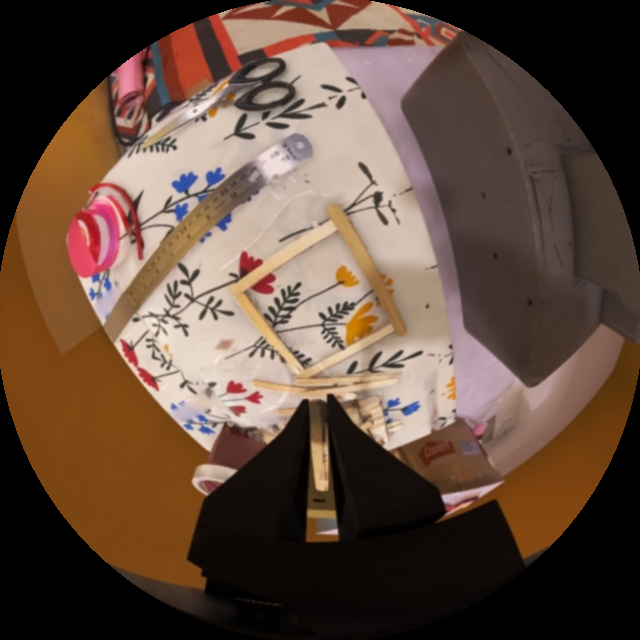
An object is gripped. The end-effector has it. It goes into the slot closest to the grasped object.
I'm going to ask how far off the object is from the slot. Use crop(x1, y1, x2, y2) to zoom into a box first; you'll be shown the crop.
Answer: crop(280, 440, 380, 540)
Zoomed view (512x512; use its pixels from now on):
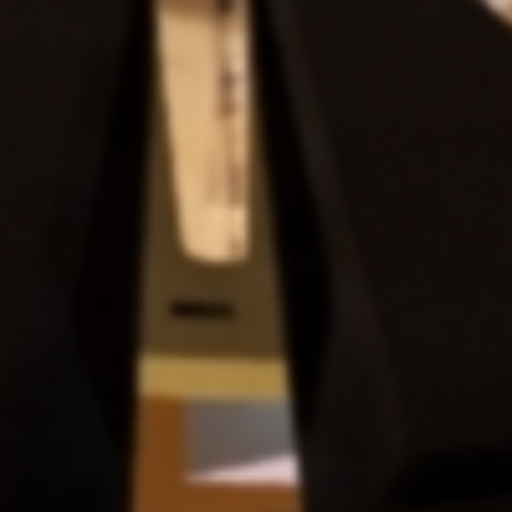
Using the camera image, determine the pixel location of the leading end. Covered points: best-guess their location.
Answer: [215, 256]
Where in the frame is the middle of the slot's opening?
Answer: [202, 310]
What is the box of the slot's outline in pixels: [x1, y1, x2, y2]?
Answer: [169, 300, 234, 319]
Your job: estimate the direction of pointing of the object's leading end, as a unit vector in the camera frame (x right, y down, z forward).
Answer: [0.02, 0.90, 0.43]
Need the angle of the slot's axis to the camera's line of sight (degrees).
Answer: 21
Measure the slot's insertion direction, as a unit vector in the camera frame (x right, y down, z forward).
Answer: [-0.12, 0.91, 0.40]
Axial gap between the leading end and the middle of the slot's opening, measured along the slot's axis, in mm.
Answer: Hard to tell at this size: roughly 20 to 45 mm. A closer look would help.
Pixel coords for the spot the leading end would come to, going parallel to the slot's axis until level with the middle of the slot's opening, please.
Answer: [194, 311]
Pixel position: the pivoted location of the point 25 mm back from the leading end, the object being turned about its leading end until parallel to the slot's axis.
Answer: [236, 199]
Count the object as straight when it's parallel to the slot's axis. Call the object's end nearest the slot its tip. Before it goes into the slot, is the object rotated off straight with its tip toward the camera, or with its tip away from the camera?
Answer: It's rotated with its tip away from the camera.
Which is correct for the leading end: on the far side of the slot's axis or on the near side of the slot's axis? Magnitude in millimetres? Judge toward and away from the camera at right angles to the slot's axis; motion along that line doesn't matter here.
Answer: 1 mm to the near side
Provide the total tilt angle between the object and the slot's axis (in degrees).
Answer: 9
